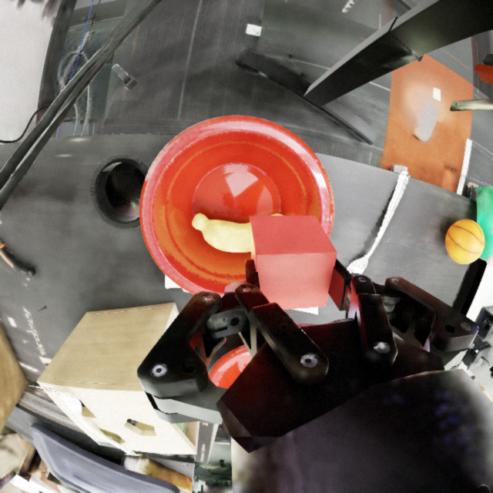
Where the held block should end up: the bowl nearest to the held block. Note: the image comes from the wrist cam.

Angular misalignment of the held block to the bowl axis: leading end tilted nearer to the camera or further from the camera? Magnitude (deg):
13 degrees nearer
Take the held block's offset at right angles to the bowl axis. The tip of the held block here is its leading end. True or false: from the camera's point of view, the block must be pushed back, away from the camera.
False
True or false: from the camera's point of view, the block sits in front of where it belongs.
False
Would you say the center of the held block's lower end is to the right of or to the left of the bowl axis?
Right
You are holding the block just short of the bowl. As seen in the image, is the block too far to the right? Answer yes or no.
Yes
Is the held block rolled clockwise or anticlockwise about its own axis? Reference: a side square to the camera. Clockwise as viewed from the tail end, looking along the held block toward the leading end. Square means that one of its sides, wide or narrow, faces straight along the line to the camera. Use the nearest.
Clockwise
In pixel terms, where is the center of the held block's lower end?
[282, 241]
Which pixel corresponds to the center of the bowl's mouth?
[237, 221]
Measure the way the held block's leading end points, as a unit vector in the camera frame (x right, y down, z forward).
[-0.05, -0.58, 0.82]
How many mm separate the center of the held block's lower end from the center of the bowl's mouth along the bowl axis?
Unclear at this size: about 21 to 44 mm. A closer look would settle it.
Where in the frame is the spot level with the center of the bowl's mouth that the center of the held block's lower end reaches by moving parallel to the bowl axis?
[276, 230]
